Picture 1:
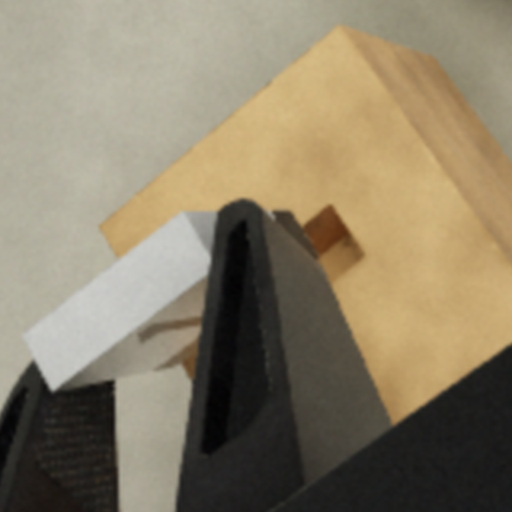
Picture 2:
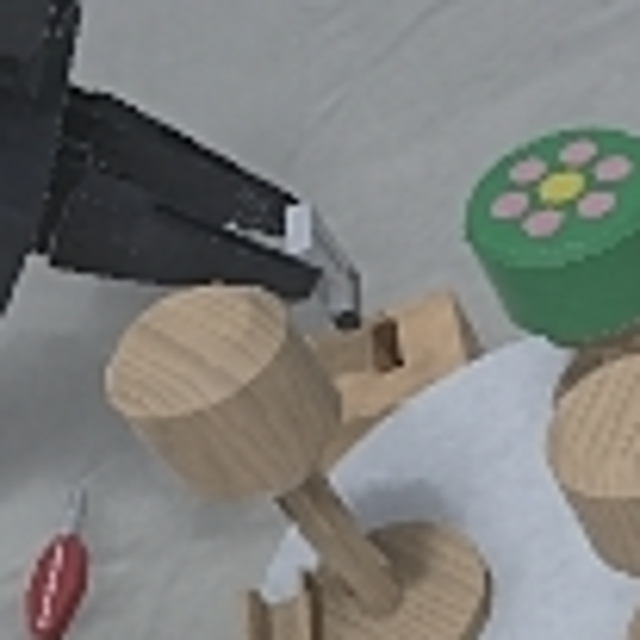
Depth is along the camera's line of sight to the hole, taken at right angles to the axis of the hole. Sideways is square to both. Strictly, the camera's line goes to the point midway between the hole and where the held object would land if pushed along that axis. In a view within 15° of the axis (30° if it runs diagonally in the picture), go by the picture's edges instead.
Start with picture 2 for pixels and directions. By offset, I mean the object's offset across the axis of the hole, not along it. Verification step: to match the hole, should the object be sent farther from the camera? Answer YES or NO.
YES
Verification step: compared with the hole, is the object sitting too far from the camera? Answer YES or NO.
NO
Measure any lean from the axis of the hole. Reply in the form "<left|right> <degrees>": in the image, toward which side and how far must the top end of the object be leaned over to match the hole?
right 2.5
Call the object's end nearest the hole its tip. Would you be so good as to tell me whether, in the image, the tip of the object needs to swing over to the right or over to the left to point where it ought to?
It needs to swing 2.5° over to the left.
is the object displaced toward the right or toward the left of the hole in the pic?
toward the left
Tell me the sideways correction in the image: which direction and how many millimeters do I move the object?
Right, 3 mm
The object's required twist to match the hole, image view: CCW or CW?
CCW
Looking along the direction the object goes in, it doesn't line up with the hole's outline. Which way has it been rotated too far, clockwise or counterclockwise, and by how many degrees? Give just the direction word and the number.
clockwise 2.2
